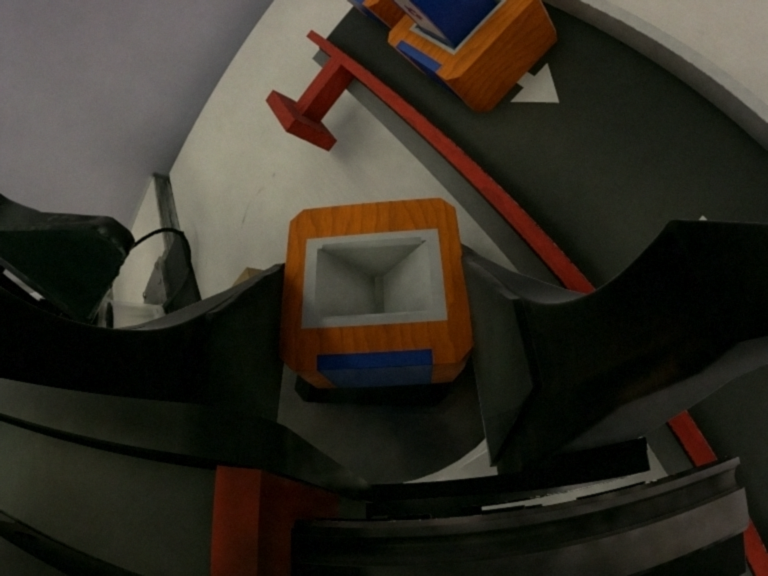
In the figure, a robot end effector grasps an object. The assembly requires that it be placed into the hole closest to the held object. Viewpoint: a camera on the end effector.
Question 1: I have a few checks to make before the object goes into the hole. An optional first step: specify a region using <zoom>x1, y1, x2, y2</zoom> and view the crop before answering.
<zoom>230, 200, 540, 510</zoom>
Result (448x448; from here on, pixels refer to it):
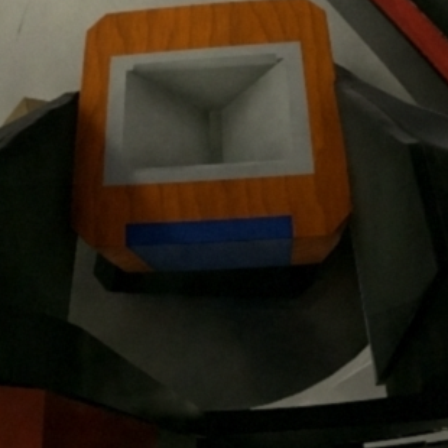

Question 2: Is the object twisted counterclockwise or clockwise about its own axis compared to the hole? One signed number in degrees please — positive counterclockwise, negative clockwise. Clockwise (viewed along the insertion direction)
5

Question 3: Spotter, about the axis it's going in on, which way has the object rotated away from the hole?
Counterclockwise

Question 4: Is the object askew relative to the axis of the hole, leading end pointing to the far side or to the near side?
Far side

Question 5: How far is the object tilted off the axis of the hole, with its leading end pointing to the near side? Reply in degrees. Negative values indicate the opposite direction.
-12

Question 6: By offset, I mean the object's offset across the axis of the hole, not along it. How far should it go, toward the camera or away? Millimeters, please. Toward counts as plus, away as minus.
+3.0 mm

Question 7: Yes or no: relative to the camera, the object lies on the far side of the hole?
Yes

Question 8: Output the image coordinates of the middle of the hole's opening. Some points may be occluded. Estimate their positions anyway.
(209, 194)

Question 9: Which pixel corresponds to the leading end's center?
(218, 160)

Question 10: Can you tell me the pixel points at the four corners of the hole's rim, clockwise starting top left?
(126, 112), (315, 105), (317, 297), (89, 290)

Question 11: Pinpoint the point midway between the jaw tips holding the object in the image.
(206, 74)

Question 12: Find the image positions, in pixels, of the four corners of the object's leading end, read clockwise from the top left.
(117, 74), (317, 59), (339, 261), (109, 272)

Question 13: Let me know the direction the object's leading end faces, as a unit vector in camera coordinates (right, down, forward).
[0.09, 0.41, 0.91]

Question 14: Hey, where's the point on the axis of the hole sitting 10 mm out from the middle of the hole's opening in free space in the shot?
(202, 176)

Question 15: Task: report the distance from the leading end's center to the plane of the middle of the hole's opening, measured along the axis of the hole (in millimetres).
10.6

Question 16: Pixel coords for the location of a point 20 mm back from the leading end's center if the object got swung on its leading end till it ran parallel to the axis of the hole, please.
(205, 118)

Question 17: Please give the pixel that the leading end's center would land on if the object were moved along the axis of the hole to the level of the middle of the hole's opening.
(224, 179)
